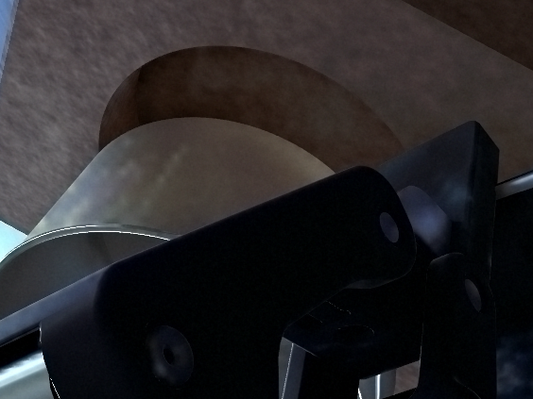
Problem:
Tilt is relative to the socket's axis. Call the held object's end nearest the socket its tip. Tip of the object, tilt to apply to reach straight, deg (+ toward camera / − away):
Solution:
3°

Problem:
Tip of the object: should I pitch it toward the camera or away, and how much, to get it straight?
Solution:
Toward, 3°

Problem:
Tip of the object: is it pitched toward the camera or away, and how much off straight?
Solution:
Away, 3°

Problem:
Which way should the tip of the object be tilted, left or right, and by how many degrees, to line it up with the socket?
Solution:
Right, 3 degrees

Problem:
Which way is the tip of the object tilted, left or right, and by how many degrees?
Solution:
Left, 3 degrees

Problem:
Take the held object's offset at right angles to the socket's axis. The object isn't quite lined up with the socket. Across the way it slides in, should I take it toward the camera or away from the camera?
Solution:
toward
